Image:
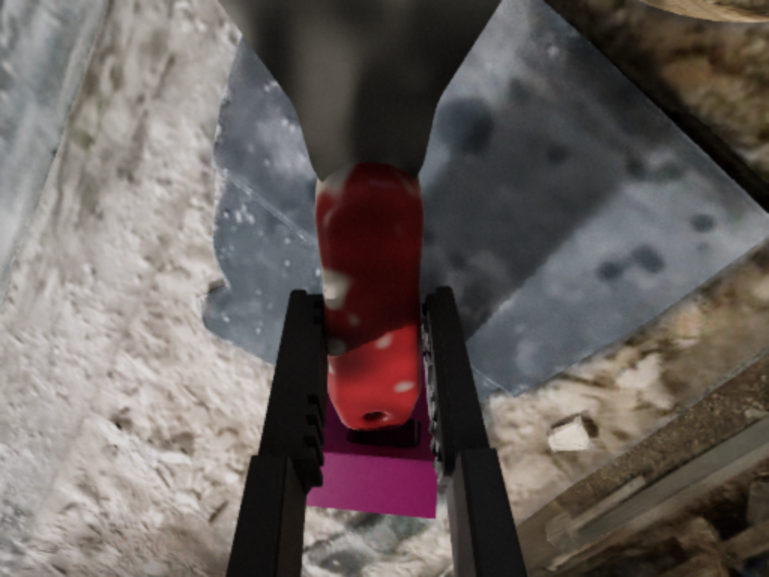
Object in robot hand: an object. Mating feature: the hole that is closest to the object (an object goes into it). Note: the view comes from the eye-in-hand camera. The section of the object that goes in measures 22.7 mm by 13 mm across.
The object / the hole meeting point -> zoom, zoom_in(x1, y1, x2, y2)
zoom_in(210, 160, 590, 540)
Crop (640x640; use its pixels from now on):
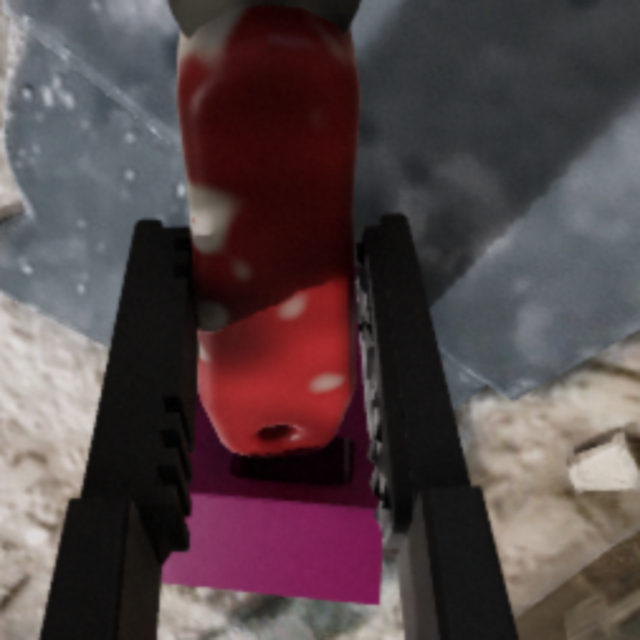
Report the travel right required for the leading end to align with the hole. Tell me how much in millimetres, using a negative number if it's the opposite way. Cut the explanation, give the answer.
2.9
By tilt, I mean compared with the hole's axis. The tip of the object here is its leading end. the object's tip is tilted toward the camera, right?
no
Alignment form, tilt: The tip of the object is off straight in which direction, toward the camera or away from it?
The tip is off straight by 28° away from the camera.
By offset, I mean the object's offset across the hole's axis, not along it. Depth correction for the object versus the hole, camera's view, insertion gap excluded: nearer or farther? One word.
nearer
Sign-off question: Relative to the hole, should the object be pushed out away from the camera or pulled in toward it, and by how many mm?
In toward the camera, 3.3 mm
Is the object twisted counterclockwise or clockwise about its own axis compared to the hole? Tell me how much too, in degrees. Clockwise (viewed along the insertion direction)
counterclockwise, 11°
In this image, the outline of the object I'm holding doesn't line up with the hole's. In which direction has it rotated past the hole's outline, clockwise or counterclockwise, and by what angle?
Counterclockwise, 11°.
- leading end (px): [277, 427]
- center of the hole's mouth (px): [293, 457]
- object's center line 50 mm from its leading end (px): [273, 293]
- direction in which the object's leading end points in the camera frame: [0.00, 0.60, 0.80]
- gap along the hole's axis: 4.6 mm
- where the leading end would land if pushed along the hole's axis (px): [278, 445]
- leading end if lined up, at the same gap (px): [293, 438]
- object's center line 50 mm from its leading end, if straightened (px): [269, 191]
